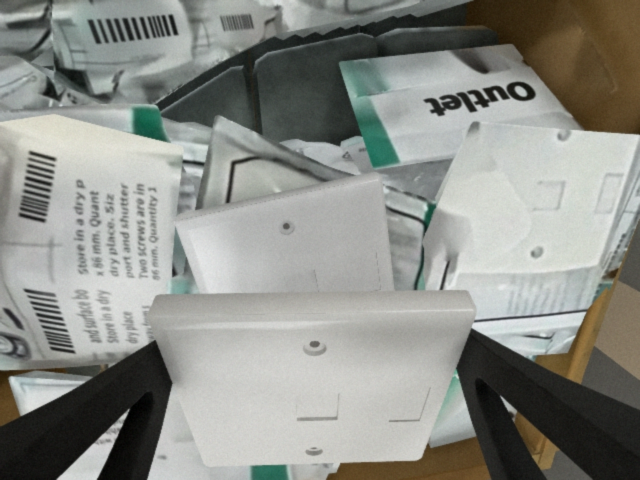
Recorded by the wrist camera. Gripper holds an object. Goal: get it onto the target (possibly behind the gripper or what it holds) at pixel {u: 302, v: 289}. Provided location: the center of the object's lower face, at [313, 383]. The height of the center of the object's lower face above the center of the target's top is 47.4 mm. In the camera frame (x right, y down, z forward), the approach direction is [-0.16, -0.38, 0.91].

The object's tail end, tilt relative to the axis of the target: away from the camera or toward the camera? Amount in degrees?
13° away
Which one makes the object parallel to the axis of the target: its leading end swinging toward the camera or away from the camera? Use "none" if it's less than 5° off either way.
away
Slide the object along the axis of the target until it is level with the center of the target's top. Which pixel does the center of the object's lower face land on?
[298, 309]
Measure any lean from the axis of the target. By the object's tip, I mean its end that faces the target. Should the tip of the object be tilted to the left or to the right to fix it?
The tip should be tilted to the left.
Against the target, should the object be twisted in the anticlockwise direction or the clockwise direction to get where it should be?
anticlockwise
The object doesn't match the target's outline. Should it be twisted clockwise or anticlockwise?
anticlockwise
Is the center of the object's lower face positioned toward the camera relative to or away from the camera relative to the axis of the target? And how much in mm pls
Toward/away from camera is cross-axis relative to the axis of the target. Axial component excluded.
10.1 mm away
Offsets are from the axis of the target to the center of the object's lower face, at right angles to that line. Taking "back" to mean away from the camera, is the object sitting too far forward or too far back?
too far back
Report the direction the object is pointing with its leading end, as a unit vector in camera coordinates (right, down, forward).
[-0.03, -0.59, 0.80]
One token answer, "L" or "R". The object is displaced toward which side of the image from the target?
L
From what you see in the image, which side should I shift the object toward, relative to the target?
The right
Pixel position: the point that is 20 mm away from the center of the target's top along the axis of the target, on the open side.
[308, 313]
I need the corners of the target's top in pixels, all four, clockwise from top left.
[178, 223], [381, 178], [400, 339], [235, 382]
